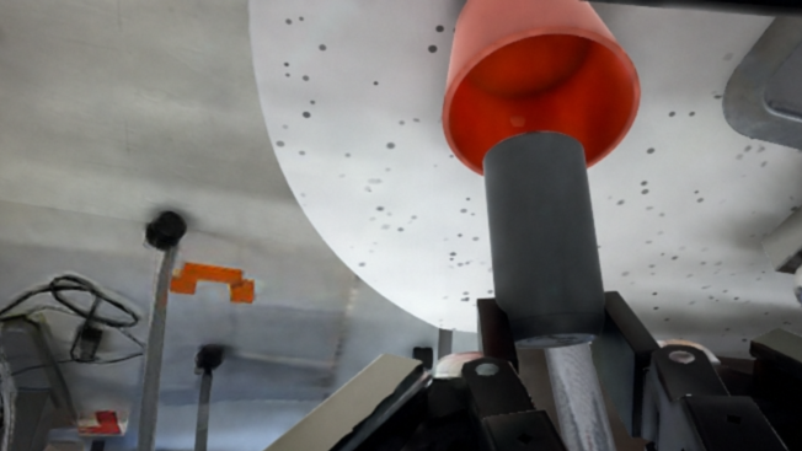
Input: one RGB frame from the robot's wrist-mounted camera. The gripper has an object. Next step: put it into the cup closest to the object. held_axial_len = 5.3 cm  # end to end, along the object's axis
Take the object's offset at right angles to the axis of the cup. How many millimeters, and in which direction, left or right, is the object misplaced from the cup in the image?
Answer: 5 mm, left

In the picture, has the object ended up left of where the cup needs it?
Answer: Yes

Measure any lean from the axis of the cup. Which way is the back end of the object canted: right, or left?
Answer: It's canted left.

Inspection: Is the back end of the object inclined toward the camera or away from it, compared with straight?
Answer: The back end is inclined 19.2° away from the camera.

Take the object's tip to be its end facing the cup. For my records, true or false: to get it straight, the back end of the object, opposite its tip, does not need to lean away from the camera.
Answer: True
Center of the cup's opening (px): (541, 116)
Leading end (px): (532, 151)
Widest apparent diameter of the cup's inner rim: 189 px
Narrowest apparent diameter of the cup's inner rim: 141 px
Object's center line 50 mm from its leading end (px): (552, 329)
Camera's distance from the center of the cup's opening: 18.9 cm
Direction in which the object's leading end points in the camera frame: [-0.07, -0.96, 0.28]
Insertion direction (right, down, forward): [-0.08, -0.80, 0.59]
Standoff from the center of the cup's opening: 14 mm
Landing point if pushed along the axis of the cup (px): (525, 118)
